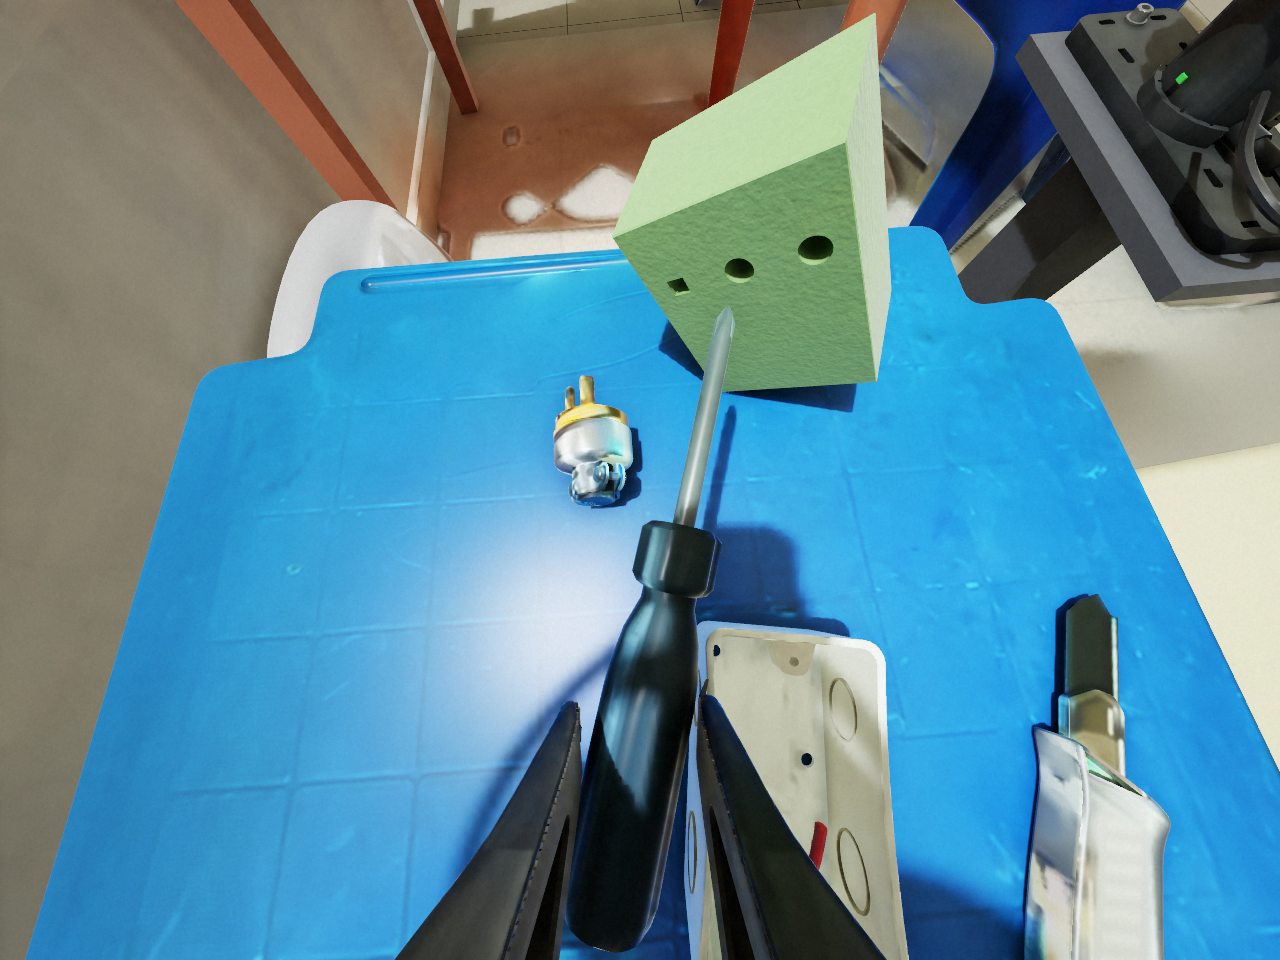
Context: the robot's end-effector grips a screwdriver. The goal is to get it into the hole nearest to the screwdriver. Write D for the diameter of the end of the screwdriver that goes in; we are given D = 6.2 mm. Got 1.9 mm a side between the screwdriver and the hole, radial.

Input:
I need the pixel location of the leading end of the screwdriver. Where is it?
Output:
(728, 307)
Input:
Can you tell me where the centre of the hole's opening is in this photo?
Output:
(739, 271)
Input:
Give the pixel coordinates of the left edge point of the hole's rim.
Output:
(724, 267)
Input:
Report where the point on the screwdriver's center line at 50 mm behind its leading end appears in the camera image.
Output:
(696, 462)
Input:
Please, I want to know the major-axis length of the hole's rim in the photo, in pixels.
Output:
30 px
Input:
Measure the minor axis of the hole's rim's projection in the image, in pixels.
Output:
24 px
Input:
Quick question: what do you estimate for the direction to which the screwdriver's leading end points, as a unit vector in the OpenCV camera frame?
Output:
[0.22, -0.96, 0.18]
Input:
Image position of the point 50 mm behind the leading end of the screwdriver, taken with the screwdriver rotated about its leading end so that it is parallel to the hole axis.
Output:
(684, 454)
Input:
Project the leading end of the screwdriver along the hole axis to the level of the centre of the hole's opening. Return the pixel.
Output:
(744, 253)
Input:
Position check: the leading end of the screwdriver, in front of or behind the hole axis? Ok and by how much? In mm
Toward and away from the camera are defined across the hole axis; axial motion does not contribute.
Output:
in front, 7.2 mm
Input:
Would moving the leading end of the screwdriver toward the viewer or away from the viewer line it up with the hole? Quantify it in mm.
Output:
away, 7.2 mm
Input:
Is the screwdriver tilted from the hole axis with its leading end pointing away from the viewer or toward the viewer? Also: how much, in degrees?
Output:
toward, 5°
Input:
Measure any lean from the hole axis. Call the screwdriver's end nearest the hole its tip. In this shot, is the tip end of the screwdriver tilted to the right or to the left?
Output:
It's tilted to the left.
